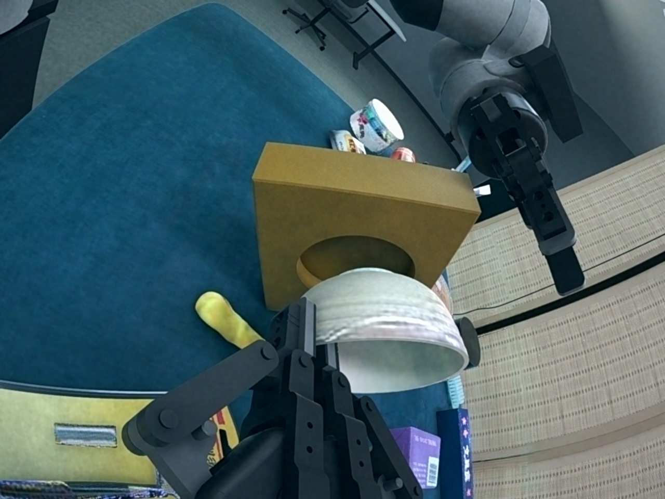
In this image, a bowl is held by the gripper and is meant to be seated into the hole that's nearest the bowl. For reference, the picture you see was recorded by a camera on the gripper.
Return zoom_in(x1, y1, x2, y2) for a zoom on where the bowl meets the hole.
zoom_in(280, 170, 540, 430)
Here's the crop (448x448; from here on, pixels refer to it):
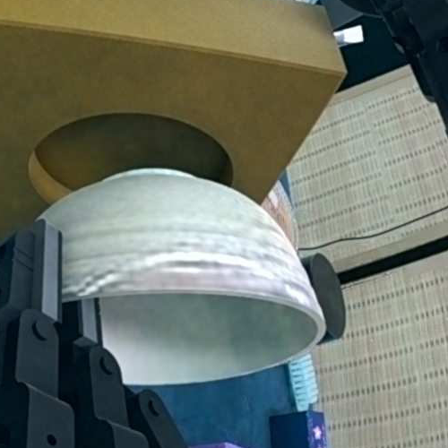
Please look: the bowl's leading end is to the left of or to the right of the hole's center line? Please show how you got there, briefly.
Leading end at (150, 204), hole at (130, 180)
Gap along the axis ≈ 12.2 mm
Pushed straight in, it lands at (150, 178)
Its miss has a component of 20.0 px to the right
Scale that way ≈ 2.43 px/mm
Offset = 20.0 / 2.43 = 8.2 mm
Final answer: right
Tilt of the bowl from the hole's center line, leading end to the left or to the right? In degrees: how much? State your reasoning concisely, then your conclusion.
Leading end at (150, 204)
50 mm back along its center line: (152, 324)
If it were straight, that would be at (147, 323)
The difference has a component of 5.4 px to the right
At about 2.83 px/mm, that's 5.4 / 2.83 = 1.9 mm
Its back end leans asin(1.9 / 50) = 2° that way, so its leading end points to the left
Final answer: left, 2 degrees
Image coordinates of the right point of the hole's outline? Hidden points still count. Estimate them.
(232, 182)
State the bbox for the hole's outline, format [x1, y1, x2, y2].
[28, 112, 233, 229]
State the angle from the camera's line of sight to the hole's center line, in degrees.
56 degrees
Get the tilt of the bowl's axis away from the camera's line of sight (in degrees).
59 degrees
